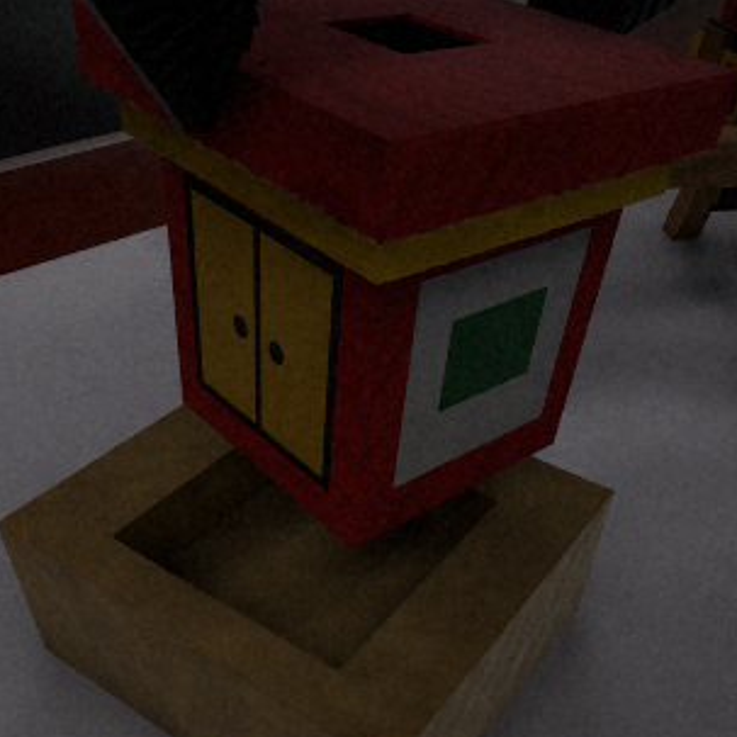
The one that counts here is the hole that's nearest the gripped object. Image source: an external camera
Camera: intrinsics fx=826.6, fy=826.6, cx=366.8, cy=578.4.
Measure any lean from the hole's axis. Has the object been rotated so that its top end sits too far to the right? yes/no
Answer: yes

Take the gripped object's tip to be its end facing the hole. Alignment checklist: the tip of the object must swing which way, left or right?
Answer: right

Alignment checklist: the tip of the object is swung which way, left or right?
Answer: left

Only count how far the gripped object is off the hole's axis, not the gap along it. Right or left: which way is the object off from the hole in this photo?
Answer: It's off to the right.

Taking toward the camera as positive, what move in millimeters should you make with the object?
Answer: 13.7 mm

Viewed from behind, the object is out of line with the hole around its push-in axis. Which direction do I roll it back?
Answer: Counterclockwise
